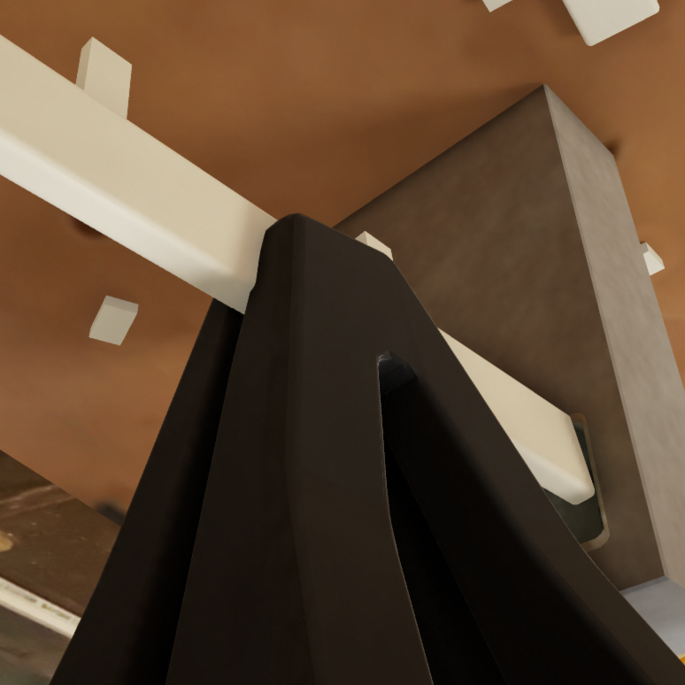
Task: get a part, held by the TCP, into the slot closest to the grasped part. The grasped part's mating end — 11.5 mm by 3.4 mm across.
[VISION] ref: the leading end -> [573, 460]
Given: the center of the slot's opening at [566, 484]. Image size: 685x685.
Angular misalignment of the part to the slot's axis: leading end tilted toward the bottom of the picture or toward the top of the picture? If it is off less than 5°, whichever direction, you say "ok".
ok

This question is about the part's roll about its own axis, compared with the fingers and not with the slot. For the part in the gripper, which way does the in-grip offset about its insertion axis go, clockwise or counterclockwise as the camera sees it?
counterclockwise

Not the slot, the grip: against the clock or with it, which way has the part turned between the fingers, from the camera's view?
against

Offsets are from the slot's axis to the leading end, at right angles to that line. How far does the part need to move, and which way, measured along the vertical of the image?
2.8 mm toward the bottom

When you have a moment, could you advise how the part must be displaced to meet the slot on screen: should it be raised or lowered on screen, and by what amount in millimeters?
Lowered, 2.8 mm

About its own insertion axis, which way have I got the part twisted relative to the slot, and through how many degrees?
Counterclockwise, through 6 degrees.
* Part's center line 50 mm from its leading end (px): [258, 263]
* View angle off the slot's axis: 39°
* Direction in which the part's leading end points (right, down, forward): [0.68, 0.45, 0.57]
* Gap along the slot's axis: 1.0 mm
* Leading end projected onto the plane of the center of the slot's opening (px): [577, 463]
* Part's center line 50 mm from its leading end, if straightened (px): [264, 253]
